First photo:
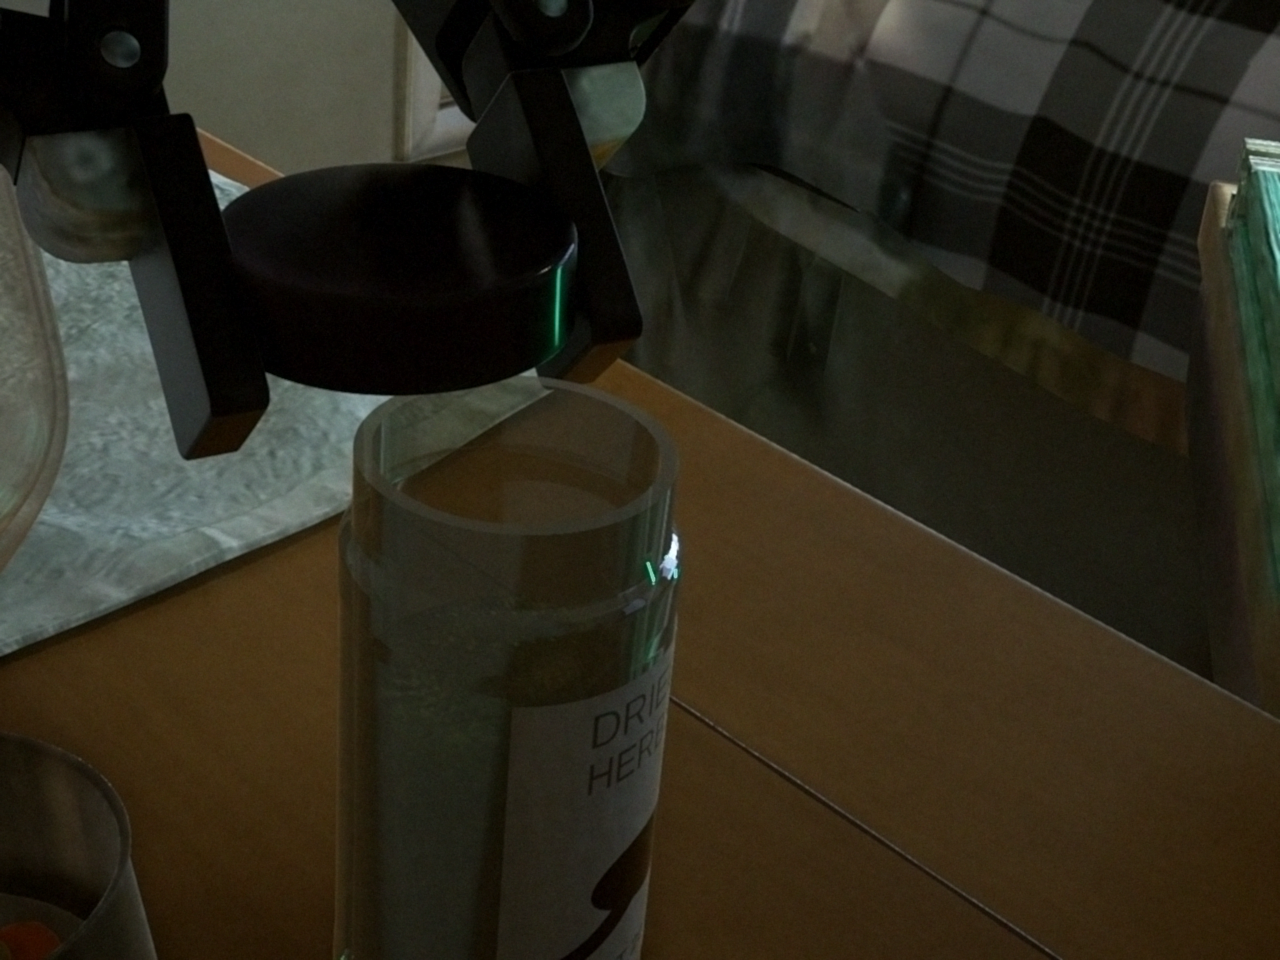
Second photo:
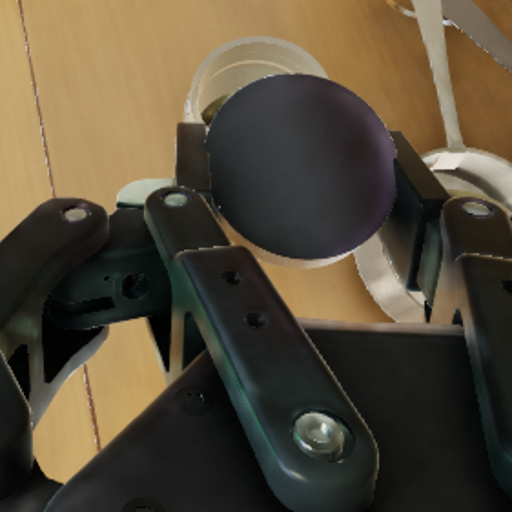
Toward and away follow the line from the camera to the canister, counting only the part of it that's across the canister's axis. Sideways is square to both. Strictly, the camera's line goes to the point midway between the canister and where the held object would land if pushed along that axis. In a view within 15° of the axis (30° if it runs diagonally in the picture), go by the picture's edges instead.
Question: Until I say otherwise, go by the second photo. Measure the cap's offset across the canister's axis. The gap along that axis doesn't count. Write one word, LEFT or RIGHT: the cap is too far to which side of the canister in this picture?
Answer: RIGHT
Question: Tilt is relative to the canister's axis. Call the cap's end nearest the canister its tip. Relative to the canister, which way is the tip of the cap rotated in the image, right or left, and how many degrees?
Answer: Left, 2 degrees
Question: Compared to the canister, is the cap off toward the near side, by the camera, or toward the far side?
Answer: Toward the near side, 20.8 mm.
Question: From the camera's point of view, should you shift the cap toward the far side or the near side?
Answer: The far side
